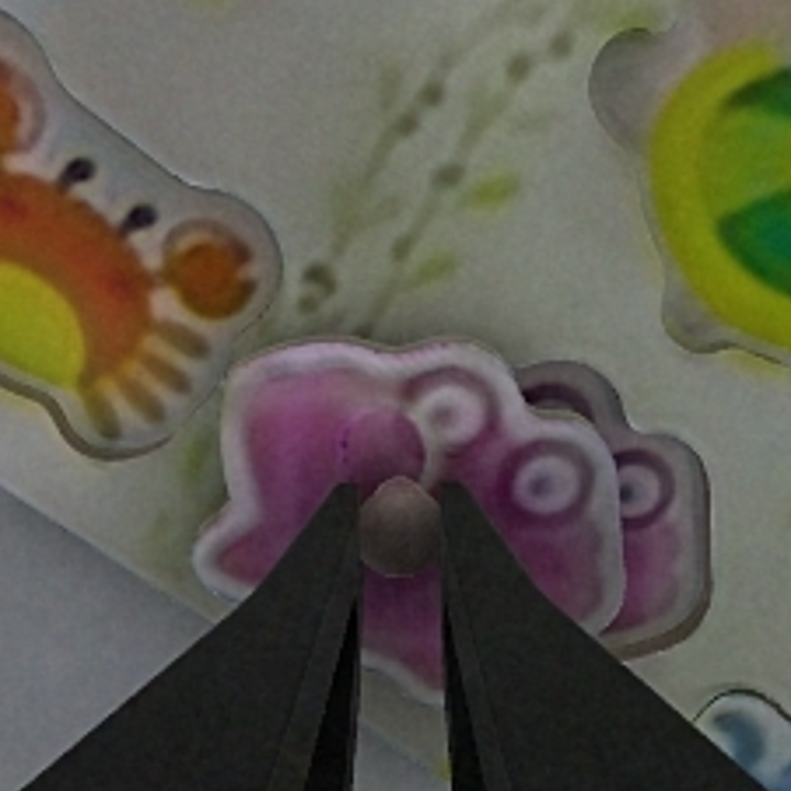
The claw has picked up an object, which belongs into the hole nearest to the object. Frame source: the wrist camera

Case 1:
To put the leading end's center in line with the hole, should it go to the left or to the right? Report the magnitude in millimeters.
right, 14.6 mm

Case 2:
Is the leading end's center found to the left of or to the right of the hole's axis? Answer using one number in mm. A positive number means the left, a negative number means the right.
14.6

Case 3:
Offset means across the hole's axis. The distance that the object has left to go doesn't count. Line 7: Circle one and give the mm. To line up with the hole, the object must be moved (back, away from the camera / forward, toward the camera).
Back, away from the camera, 7.8 mm

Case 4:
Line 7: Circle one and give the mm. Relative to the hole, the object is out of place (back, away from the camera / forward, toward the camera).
Forward, toward the camera, 7.8 mm

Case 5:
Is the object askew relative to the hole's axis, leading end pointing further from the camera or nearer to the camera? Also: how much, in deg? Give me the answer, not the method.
0 deg

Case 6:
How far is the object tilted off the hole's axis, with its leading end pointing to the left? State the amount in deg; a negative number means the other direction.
0

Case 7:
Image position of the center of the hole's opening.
(517, 528)

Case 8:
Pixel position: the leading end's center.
(413, 509)

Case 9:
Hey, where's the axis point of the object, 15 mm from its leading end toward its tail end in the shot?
(417, 569)

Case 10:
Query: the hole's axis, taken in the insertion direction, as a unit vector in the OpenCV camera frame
[-0.02, -0.29, 0.96]

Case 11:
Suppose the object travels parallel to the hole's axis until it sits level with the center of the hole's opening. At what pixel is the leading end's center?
(413, 498)
